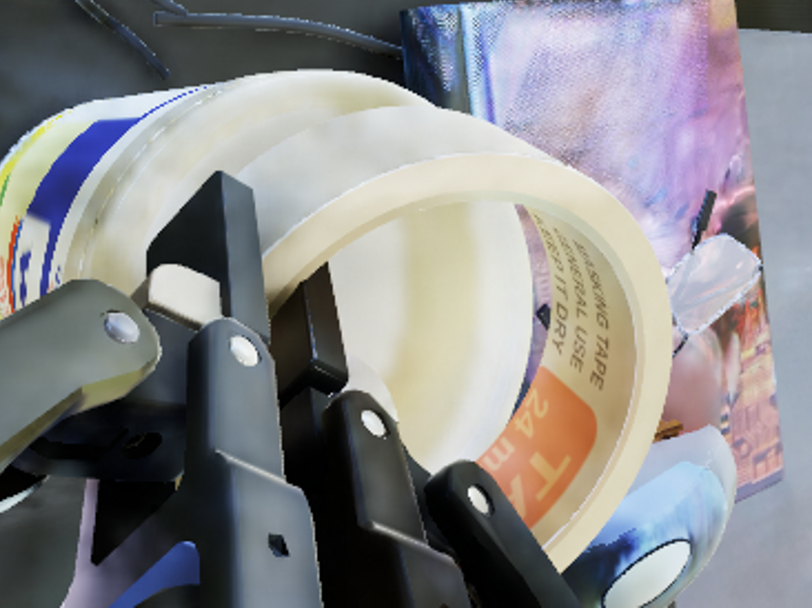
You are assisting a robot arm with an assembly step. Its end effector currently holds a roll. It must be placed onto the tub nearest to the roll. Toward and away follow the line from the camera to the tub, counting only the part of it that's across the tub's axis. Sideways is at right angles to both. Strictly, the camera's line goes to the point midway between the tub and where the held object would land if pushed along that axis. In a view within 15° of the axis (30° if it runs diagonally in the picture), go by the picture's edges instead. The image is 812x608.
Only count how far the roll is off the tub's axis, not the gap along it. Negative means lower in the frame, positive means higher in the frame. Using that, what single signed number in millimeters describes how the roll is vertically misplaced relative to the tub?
-1.1 mm
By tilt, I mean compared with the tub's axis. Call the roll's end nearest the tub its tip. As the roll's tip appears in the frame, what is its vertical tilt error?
Tip tilted up
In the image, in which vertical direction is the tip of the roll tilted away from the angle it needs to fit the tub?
Up
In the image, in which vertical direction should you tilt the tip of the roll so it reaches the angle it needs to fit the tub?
Down
